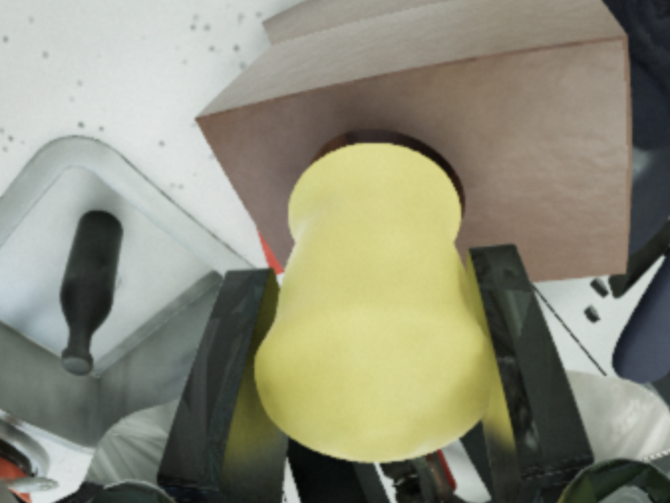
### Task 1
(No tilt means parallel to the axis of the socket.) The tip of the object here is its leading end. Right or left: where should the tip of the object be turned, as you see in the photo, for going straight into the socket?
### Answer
right
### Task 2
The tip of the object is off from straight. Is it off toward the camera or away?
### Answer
away
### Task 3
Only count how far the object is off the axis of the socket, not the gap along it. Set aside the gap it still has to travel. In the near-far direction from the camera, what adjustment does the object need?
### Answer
Move it farther from the camera.
